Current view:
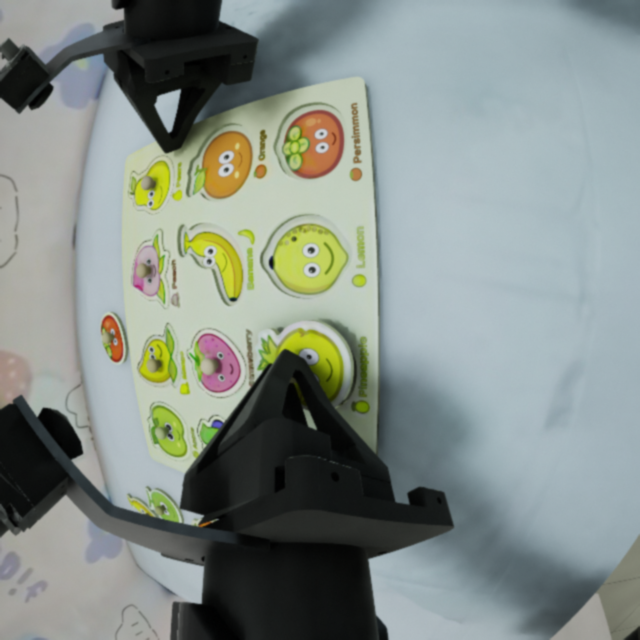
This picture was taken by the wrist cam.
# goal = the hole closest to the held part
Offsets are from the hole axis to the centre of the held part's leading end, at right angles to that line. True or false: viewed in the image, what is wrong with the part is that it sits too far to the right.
True
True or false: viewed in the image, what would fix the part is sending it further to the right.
False
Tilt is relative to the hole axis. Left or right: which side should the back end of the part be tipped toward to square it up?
Right
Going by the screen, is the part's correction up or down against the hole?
The correction is down on the screen.
